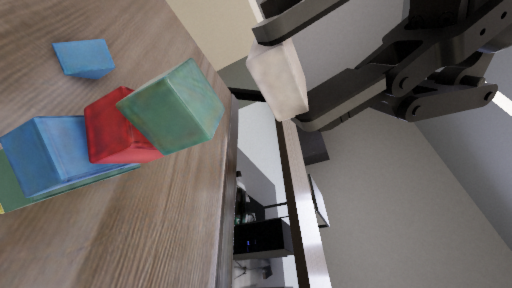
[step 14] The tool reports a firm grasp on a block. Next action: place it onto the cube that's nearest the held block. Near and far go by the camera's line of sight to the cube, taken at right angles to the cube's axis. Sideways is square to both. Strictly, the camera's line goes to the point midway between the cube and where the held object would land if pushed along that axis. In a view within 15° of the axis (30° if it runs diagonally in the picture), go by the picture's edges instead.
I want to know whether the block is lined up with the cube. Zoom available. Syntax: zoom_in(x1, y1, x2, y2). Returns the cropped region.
zoom_in(130, 0, 320, 190)
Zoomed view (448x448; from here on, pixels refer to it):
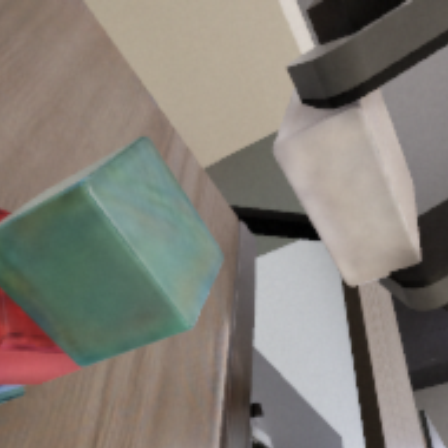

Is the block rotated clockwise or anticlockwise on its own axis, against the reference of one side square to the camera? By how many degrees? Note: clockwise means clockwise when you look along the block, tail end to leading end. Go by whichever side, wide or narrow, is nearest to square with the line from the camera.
25 degrees anticlockwise

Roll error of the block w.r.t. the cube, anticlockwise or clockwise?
Anticlockwise

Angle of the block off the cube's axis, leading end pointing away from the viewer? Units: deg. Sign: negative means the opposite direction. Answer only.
6

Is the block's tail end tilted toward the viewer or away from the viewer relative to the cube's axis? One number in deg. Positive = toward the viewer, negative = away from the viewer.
6

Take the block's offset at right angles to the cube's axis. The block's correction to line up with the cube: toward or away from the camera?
Toward

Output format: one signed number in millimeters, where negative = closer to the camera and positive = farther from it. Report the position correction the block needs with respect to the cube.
-9.6

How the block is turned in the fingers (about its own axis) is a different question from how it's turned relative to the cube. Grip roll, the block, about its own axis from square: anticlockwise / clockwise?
Anticlockwise

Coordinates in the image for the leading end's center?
(320, 186)

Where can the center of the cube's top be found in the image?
(171, 227)

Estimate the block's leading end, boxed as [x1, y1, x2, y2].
[268, 80, 353, 291]

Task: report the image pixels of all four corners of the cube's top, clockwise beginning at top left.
(80, 181), (149, 130), (228, 256), (194, 332)

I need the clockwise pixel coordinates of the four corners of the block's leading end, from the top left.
(291, 80), (353, 210), (348, 291), (268, 148)

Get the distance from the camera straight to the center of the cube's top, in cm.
9.1 cm

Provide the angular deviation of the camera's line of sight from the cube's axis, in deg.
61

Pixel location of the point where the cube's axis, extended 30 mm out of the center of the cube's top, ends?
(312, 161)

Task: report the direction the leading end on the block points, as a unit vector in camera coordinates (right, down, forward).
[-0.88, 0.24, 0.42]

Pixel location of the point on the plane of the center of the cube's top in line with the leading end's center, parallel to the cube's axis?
(201, 239)

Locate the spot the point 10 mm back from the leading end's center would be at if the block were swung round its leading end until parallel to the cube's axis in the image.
(369, 164)
